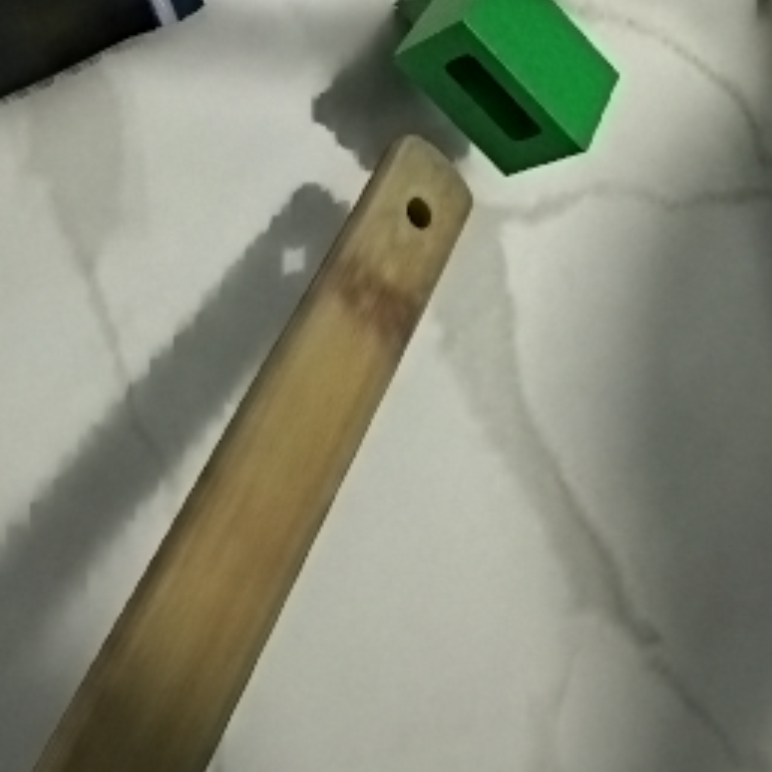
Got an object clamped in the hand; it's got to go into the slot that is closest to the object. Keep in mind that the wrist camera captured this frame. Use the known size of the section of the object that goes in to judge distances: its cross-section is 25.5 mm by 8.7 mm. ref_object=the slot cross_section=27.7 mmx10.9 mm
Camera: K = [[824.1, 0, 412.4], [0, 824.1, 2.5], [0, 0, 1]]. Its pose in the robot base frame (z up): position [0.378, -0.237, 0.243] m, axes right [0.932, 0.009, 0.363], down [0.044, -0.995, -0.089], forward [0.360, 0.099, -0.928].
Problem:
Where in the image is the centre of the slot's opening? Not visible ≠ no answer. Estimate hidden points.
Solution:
(492, 99)
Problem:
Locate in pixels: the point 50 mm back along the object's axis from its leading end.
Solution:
(348, 327)
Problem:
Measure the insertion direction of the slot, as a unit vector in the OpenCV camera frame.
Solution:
[0.45, -0.60, 0.66]
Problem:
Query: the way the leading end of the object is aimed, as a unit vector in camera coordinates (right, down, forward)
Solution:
[0.38, -0.55, 0.74]
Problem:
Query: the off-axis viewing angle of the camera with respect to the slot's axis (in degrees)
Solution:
51.0°
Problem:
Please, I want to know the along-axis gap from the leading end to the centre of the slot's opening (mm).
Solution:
10.8 mm
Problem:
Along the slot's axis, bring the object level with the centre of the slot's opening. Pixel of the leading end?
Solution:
(454, 130)
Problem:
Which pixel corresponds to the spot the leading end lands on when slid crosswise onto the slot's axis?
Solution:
(474, 130)
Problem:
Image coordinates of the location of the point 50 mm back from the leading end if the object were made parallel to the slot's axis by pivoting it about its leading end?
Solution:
(335, 333)
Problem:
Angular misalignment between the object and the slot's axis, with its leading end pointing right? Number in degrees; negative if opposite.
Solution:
-2.2
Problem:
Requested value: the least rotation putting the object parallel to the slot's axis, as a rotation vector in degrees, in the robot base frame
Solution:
[5, -4, 1]
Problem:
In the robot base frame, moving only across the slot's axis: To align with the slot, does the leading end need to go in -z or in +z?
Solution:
+z
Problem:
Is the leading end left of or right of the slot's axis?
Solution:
left
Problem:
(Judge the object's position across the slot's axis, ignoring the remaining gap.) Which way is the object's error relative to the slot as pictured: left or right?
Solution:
Left
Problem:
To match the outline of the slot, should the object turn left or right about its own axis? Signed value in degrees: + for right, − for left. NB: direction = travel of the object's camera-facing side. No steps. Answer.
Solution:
1.7
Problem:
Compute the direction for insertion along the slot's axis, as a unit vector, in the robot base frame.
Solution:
[0.63, 0.67, -0.40]
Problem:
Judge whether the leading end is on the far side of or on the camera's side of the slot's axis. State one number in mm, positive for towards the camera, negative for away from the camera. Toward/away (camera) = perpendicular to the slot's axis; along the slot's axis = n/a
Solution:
-19.1
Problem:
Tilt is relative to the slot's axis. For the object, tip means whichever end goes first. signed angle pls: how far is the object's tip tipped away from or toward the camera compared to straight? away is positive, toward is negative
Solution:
+6.3°
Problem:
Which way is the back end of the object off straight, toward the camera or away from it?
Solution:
Toward the camera, by 6.3°.
